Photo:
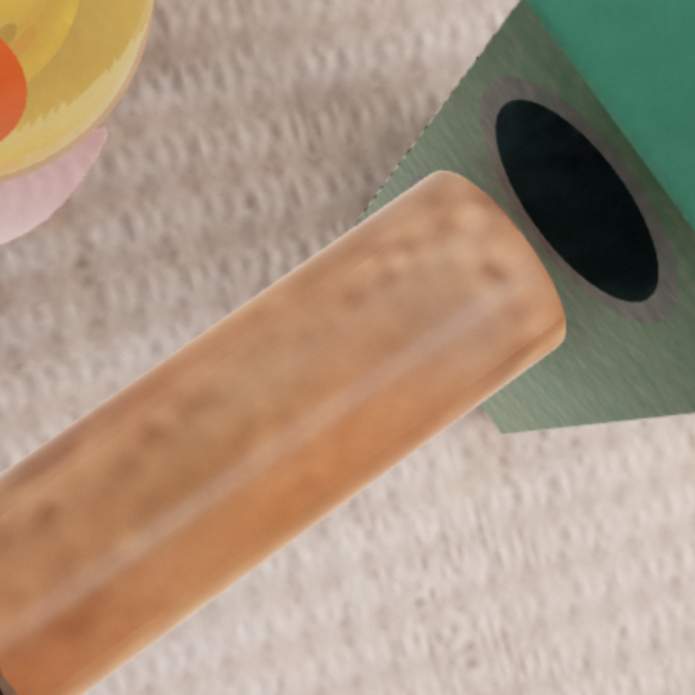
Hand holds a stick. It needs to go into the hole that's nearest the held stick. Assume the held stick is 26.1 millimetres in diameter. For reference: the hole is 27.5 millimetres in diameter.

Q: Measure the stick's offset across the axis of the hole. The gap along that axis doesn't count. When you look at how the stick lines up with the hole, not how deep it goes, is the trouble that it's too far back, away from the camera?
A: Yes
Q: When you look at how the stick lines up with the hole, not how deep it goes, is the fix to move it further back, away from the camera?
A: No
